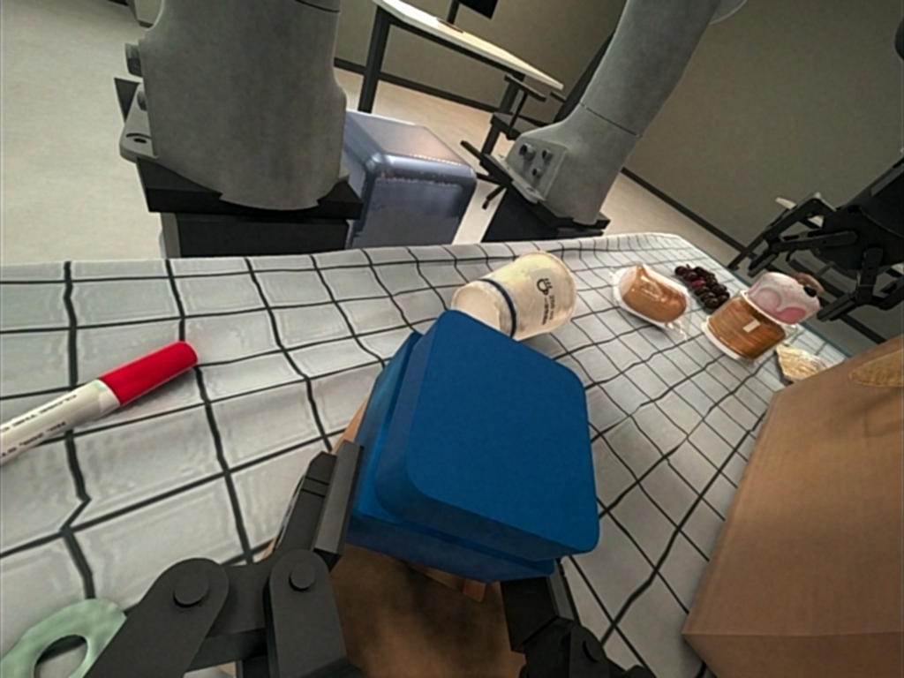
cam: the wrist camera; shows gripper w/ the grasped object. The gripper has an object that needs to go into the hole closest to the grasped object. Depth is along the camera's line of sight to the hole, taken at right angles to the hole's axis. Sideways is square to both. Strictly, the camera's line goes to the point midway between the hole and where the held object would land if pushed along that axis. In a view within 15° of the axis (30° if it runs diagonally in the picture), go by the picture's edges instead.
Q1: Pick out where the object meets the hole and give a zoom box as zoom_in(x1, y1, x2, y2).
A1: zoom_in(190, 218, 650, 678)
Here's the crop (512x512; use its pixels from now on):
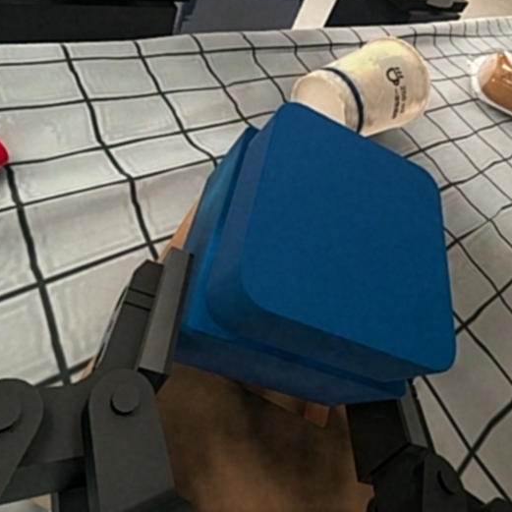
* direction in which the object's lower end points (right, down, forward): [-0.49, 0.52, 0.70]
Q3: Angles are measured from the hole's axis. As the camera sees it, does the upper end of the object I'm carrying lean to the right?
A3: Yes
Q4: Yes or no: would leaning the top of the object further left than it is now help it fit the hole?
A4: yes
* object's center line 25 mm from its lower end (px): [300, 259]
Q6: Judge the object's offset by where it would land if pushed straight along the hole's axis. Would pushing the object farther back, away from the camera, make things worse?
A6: No
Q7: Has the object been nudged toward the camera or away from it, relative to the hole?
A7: Toward it
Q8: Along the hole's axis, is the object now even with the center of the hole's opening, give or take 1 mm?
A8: no
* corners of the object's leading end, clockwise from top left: [208, 174], [343, 234], [330, 407], [144, 353]
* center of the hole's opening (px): [269, 297]
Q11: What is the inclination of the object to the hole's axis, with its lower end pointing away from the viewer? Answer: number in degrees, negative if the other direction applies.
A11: 3.2
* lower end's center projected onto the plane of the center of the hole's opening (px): [251, 300]
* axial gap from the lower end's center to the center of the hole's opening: 15.7 mm
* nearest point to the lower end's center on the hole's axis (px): [283, 279]
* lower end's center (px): [264, 281]
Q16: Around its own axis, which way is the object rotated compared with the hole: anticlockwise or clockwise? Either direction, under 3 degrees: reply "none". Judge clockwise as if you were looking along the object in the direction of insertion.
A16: anticlockwise
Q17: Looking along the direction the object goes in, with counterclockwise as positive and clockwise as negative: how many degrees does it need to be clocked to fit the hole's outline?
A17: -11.6°
